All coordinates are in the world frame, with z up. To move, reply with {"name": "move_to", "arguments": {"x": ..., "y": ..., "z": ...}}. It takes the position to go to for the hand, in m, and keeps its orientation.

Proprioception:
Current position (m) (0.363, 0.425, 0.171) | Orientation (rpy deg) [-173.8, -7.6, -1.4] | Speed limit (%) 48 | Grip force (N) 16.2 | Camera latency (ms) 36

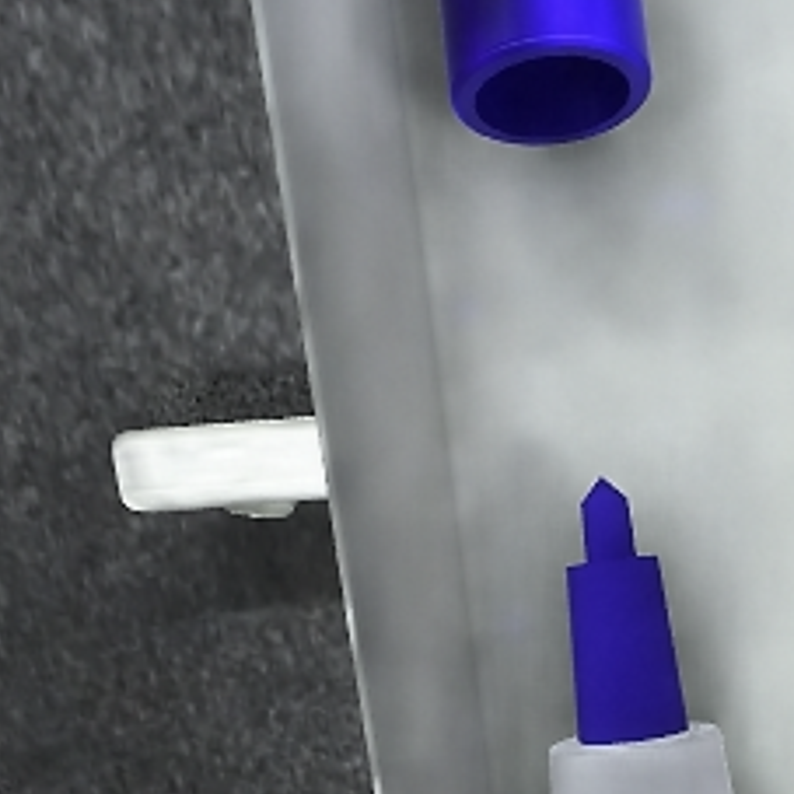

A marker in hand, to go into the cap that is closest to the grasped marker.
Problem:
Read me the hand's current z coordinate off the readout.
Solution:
0.171 m
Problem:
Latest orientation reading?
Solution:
[-173.8, -7.6, -1.4]
